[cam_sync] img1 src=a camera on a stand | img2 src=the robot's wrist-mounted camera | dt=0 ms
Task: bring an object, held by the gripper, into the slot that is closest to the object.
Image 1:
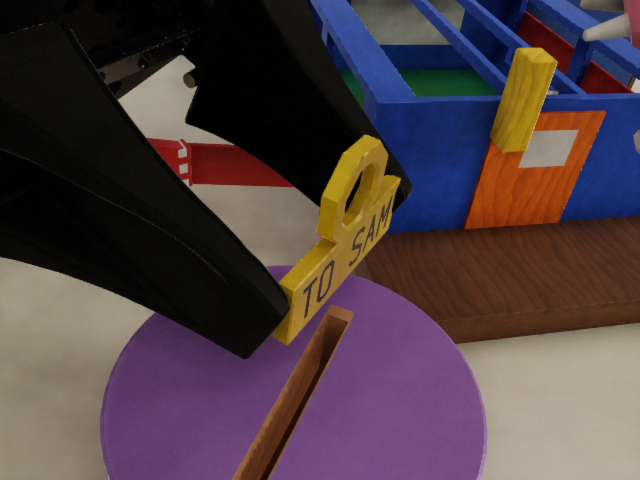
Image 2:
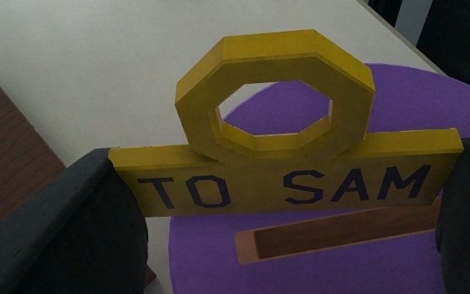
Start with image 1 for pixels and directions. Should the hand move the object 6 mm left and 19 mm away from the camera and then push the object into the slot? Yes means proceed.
No. That move goes the wrong way. Twist the object 8° counterclockwise, as seen from its upper end. Move the object 6 mm left and 19 mm towards the camera. Then guide it straight in.
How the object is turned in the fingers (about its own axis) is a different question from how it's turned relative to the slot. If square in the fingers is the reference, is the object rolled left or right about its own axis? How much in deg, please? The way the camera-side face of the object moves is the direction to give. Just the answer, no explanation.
0°
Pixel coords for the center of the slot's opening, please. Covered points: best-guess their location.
(298, 390)
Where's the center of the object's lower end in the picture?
(337, 277)
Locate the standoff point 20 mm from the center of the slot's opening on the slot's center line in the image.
(304, 334)
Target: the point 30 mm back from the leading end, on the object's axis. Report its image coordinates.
(356, 175)
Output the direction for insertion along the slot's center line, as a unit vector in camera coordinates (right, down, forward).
[-0.09, 0.77, 0.64]
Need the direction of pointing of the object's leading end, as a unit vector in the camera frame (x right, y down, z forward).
[-0.12, 0.76, 0.64]
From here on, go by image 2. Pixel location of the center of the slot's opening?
(377, 223)
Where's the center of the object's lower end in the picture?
(280, 202)
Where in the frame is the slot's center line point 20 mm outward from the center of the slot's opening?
(396, 180)
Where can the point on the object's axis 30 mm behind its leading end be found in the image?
(272, 88)
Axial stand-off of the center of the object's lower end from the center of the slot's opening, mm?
20 mm
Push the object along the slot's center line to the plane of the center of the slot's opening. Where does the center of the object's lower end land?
(283, 241)
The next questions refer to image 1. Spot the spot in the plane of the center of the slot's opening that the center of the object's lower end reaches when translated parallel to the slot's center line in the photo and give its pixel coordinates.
(329, 332)
